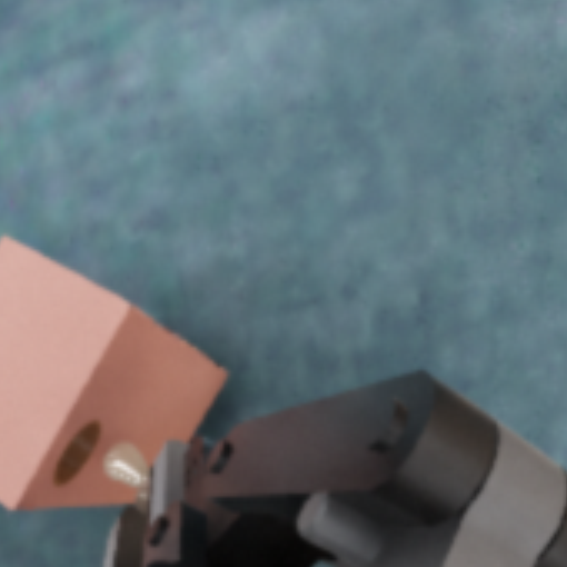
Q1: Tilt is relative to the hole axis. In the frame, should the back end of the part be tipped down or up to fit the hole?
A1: up
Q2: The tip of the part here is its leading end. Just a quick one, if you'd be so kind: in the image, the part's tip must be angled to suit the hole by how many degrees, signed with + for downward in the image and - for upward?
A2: +6°
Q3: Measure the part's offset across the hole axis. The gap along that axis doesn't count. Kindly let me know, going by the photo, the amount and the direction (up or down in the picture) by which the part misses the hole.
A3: Up, 4.2 mm
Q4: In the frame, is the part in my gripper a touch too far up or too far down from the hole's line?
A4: up
